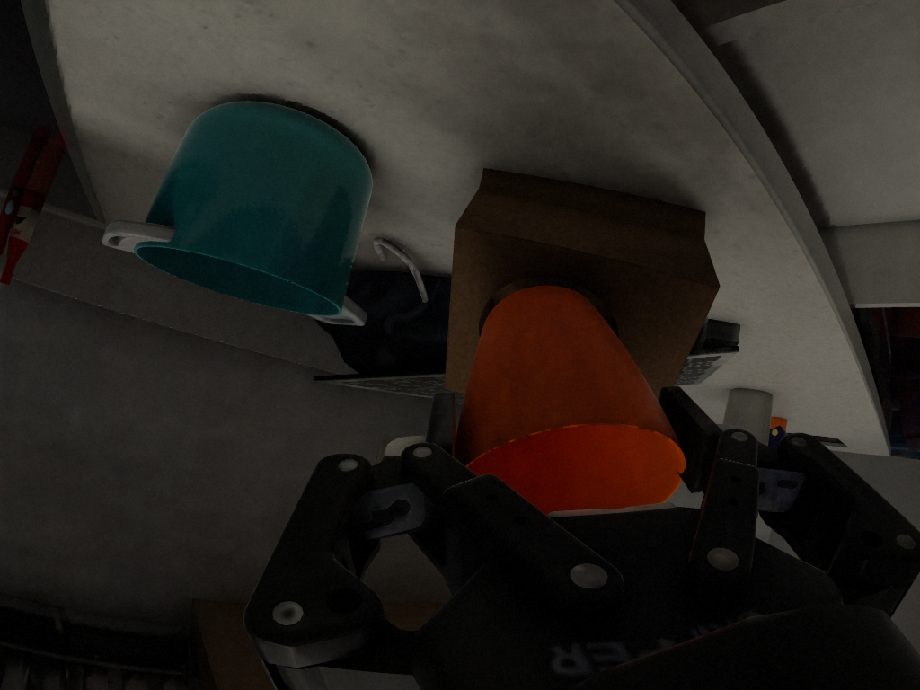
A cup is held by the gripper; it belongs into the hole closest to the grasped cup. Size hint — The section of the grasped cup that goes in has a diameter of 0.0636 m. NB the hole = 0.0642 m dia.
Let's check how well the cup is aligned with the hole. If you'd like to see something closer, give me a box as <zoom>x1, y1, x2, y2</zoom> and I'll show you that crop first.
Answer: <zoom>330, 180, 740, 590</zoom>
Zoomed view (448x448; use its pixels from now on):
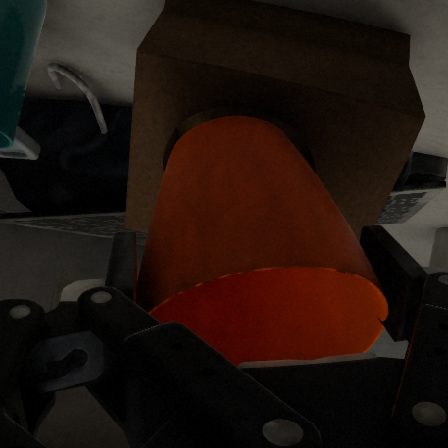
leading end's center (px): (230, 165)
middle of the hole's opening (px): (237, 173)
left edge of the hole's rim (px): (162, 157)
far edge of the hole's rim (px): (225, 226)
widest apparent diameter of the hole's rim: 153 px
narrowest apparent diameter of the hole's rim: 120 px
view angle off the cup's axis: 42.5°
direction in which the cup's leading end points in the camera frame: [0.00, -0.68, 0.73]
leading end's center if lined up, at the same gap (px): (235, 183)
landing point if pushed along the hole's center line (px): (233, 155)
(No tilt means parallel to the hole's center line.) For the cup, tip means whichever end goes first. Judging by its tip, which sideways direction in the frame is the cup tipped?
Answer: Left
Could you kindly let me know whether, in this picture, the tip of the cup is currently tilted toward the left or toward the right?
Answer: The tip is tilted toward the left.
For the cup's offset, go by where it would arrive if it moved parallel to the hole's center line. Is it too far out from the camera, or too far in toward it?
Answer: Too far in toward the camera, 9 mm.
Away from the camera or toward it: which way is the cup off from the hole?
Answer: toward
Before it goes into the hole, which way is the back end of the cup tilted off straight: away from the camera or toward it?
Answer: The back end is tilted 1.7° away from the camera.
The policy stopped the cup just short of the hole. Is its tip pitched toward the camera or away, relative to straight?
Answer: Its tip is pitched toward the camera.
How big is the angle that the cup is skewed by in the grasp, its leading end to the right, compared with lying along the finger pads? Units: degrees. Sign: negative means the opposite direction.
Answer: 0.0
